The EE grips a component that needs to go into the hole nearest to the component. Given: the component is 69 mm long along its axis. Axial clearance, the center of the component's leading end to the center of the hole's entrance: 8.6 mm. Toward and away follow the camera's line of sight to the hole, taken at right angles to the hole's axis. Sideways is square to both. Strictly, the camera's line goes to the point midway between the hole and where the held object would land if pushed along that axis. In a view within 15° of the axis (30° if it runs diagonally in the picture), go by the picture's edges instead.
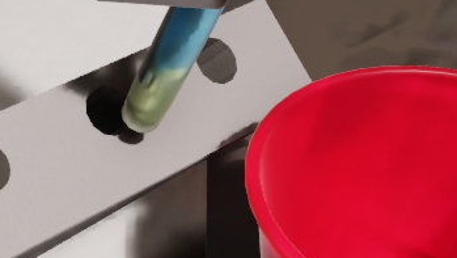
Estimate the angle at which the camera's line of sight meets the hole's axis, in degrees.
35.2 degrees

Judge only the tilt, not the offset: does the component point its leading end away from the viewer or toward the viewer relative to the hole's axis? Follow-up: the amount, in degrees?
Away, 2.4 degrees

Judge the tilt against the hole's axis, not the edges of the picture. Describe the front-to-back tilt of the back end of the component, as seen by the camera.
Leaning toward the camera

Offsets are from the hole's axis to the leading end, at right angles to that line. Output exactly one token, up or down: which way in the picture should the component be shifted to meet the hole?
up

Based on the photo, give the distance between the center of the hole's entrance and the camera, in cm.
21.7 cm

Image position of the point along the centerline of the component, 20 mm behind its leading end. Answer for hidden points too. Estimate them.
[166, 65]

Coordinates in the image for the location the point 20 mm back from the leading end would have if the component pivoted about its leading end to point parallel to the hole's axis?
[187, 84]

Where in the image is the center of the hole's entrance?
[109, 110]

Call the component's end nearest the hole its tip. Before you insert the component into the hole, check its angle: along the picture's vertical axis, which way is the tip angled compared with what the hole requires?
Down

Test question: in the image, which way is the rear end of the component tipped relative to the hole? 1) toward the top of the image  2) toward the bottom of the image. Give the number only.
1

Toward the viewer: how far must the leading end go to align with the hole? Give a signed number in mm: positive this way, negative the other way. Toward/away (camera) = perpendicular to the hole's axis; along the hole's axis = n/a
0.2

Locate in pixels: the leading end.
[140, 116]

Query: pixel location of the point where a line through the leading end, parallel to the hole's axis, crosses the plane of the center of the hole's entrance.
[122, 128]

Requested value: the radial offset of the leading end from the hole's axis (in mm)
5.4 mm
